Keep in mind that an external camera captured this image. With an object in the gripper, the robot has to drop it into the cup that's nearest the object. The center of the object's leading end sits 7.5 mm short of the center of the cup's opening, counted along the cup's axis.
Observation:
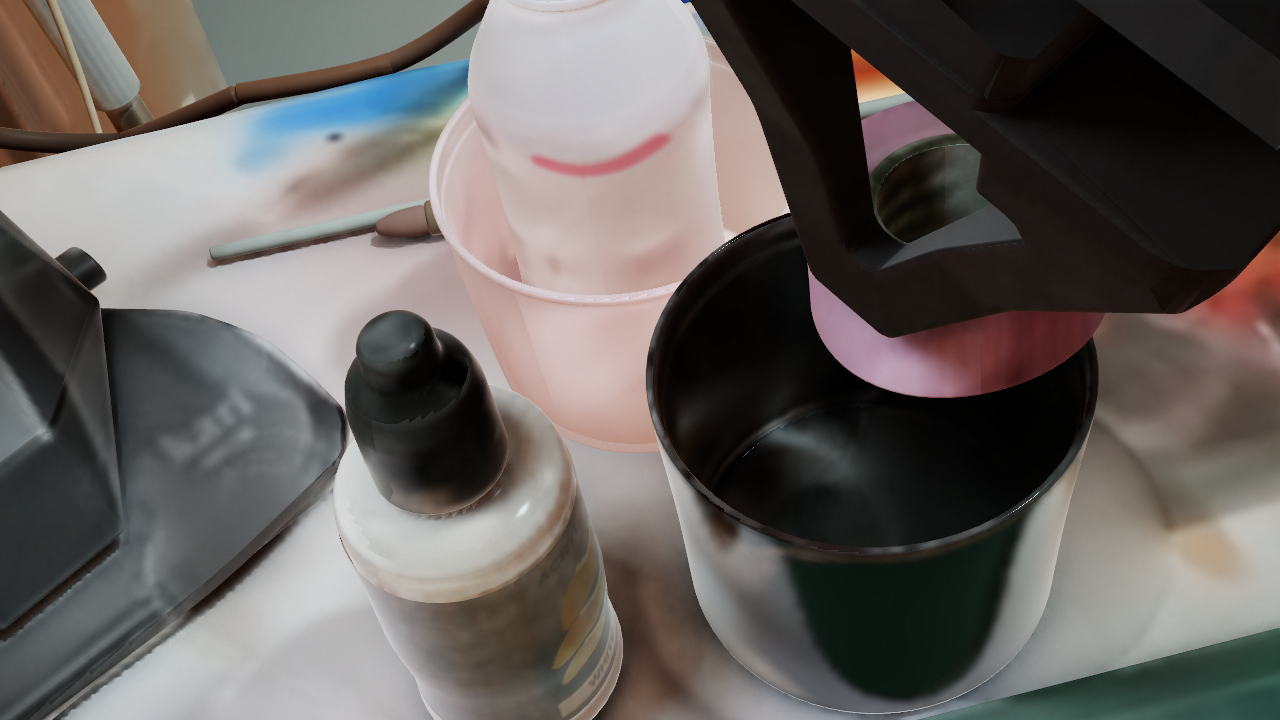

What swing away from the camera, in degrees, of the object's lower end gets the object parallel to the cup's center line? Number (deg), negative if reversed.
4
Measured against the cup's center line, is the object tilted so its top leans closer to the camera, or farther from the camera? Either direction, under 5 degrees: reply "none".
none
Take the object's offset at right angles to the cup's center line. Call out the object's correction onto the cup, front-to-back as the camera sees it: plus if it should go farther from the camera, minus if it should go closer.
-8 mm
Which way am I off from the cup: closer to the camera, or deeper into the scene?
Deeper into the scene.
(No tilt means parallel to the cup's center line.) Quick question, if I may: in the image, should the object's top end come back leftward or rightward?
It should come back 5° rightward.
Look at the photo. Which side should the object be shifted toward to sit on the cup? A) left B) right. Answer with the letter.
A
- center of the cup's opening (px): (867, 360)
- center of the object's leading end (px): (956, 289)
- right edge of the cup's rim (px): (1091, 367)
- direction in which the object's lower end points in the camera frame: [0.19, 0.67, 0.72]
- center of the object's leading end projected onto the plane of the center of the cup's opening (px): (953, 322)
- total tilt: 6 degrees
